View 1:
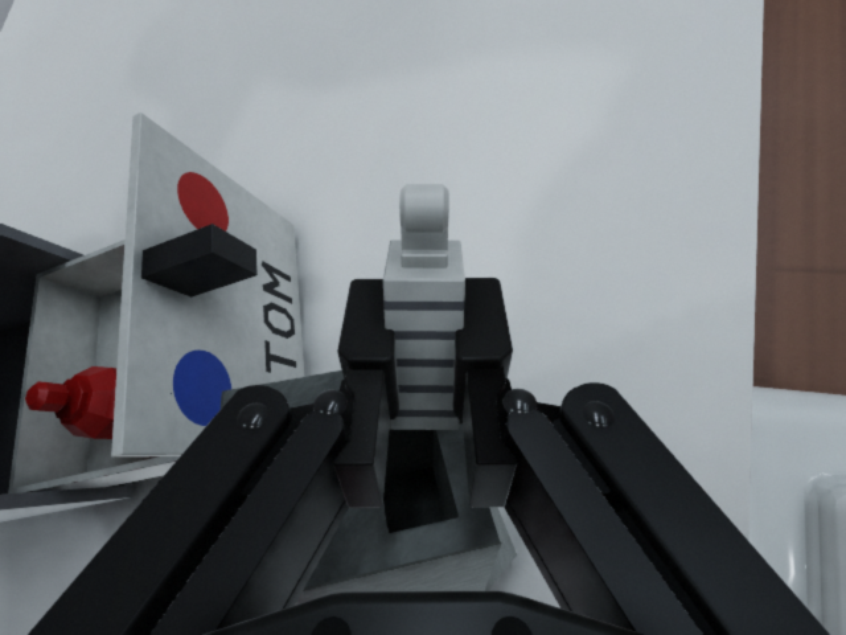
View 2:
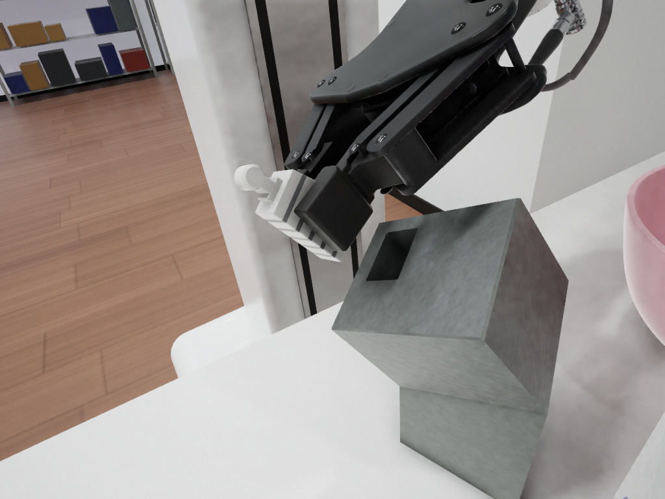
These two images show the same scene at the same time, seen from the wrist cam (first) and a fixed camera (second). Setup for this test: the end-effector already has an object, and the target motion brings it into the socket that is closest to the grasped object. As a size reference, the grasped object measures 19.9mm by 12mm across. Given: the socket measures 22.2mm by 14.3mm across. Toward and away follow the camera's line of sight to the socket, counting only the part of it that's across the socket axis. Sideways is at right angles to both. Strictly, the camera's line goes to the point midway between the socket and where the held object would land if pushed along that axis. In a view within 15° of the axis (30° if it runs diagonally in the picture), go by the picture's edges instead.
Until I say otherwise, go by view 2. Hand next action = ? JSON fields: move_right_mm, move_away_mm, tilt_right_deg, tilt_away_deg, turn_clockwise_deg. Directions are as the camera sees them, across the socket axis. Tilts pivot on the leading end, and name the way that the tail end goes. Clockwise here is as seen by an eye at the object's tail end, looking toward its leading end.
{"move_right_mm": 7.3, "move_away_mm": 0.5, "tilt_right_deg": 13, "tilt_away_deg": 6, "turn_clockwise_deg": -13}
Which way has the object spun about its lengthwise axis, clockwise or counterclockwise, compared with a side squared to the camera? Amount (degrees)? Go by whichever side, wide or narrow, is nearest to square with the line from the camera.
Counterclockwise, 14°
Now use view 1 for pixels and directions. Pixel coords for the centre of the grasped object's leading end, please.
(424, 391)
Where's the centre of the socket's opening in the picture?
(412, 472)
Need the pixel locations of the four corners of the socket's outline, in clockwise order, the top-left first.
(371, 432), (433, 420), (459, 517), (388, 533)
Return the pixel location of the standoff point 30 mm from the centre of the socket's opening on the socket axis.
(408, 393)
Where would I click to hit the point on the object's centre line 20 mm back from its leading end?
(424, 301)
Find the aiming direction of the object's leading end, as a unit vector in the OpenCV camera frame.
[0.00, 0.83, 0.55]
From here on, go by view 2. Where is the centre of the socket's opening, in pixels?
(391, 254)
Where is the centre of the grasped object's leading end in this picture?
(342, 232)
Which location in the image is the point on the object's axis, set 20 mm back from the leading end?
(294, 204)
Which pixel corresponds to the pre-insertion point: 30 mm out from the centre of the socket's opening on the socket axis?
(340, 196)
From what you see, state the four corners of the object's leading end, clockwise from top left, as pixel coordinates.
(342, 205), (364, 205), (341, 262), (320, 258)
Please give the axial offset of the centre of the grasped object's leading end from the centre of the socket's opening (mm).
20.4 mm
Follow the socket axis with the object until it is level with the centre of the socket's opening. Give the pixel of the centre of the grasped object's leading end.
(377, 269)
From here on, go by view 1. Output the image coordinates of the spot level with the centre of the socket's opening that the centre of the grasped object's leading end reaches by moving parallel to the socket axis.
(425, 443)
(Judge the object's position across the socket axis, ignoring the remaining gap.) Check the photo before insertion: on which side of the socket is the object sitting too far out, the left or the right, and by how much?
The right, 2.9 mm
